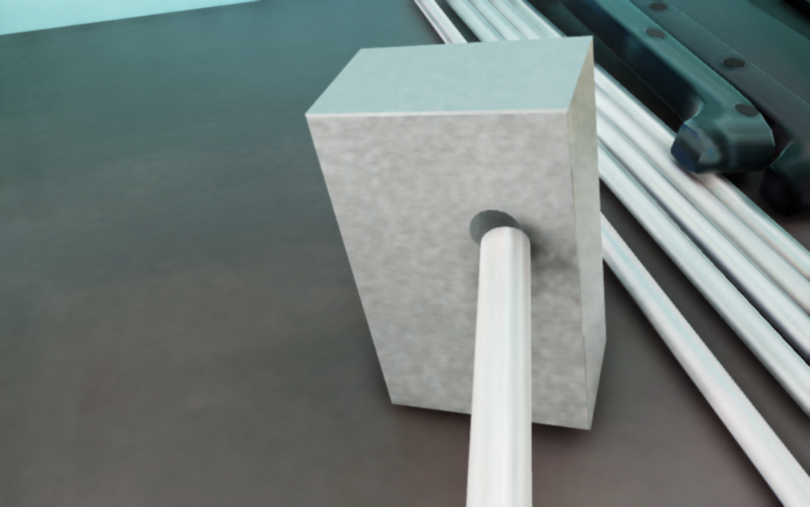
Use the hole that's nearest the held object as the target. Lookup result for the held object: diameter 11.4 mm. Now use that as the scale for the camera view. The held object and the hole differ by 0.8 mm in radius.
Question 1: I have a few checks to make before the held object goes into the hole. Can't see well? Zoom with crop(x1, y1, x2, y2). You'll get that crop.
crop(390, 150, 620, 380)
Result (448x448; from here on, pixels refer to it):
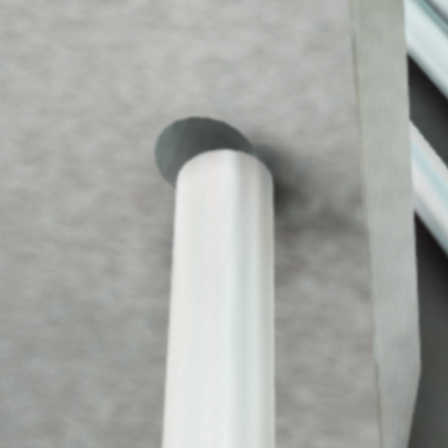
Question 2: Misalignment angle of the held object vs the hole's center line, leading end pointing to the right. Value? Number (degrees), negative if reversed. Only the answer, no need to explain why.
-13
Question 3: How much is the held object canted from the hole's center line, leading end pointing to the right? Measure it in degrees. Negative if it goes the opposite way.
-13
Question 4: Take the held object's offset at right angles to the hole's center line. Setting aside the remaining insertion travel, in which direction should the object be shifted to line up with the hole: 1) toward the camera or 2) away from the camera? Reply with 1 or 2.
2
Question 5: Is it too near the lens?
Yes
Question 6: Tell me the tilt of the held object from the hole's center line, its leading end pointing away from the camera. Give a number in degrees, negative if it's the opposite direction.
-4
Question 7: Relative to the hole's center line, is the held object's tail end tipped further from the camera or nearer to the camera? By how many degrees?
further, 4 degrees
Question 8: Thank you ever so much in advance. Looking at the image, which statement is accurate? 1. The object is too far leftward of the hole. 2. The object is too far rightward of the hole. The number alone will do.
2
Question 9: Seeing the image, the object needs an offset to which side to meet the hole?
The left
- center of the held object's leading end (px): (224, 183)
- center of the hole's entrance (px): (206, 160)
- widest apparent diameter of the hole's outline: 106 px
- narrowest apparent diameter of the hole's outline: 81 px
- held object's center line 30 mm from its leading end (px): (219, 384)
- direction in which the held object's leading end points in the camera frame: [0.11, -0.73, 0.68]
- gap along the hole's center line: 3.7 mm
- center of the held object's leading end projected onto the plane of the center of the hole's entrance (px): (231, 164)
